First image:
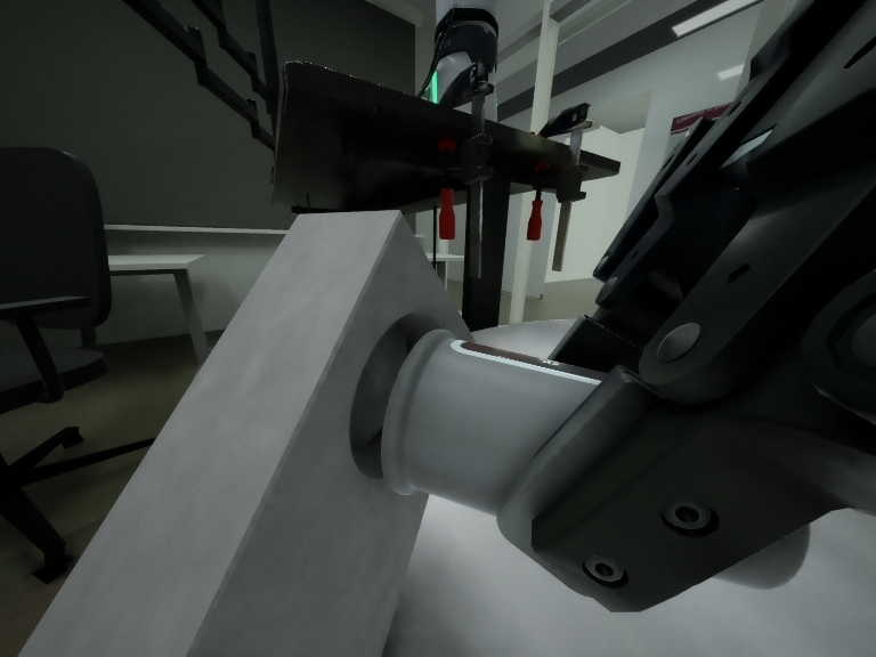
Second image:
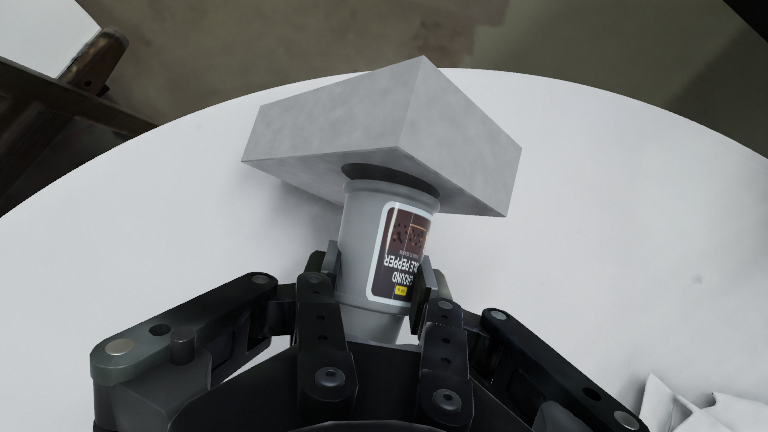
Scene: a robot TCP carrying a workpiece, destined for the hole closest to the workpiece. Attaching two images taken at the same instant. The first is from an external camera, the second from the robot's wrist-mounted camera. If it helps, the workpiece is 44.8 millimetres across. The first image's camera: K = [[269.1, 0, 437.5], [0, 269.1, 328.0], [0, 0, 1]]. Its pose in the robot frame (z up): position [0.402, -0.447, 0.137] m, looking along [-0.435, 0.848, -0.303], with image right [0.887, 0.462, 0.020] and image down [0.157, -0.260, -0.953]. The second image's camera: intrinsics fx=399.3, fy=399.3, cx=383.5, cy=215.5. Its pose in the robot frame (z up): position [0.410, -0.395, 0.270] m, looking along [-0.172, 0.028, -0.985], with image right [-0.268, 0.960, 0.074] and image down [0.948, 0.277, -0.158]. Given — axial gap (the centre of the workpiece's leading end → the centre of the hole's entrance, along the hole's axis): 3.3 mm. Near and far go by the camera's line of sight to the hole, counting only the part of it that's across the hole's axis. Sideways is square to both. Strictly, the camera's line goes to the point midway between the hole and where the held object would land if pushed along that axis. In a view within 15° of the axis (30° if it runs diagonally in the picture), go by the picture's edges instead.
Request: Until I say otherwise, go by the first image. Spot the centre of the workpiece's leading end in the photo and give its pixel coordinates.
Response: (423, 404)
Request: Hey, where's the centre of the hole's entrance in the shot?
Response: (409, 392)
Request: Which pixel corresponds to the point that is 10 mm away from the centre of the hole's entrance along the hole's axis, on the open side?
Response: (441, 401)
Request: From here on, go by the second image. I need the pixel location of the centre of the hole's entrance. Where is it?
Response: (390, 183)
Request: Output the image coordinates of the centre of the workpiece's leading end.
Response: (392, 193)
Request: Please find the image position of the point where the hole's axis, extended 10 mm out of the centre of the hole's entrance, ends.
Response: (384, 204)
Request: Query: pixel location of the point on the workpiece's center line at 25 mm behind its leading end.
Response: (380, 247)
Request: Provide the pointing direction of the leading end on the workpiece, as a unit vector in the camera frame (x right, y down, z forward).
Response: [0.22, -0.96, 0.15]
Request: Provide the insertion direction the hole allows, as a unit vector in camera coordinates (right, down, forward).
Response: [0.27, -0.95, 0.17]
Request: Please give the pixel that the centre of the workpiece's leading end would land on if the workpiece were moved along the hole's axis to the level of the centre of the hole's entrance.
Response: (394, 187)
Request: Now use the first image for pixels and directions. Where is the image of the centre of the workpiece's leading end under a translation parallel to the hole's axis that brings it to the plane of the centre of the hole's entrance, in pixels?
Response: (414, 401)
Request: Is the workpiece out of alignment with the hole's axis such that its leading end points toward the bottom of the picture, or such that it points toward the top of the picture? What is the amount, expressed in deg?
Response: 1 degree down
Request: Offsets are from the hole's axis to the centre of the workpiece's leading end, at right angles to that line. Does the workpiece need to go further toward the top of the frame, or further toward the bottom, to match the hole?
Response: Further toward the top
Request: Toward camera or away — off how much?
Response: 4 mm away from the camera.
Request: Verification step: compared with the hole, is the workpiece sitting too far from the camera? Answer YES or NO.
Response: YES
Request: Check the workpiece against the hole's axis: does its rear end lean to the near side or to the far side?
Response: Far side
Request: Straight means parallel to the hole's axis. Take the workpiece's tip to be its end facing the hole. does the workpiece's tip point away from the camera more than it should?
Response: no
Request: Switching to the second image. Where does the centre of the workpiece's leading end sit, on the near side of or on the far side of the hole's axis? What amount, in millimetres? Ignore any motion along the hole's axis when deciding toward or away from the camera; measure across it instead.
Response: 4 mm to the far side
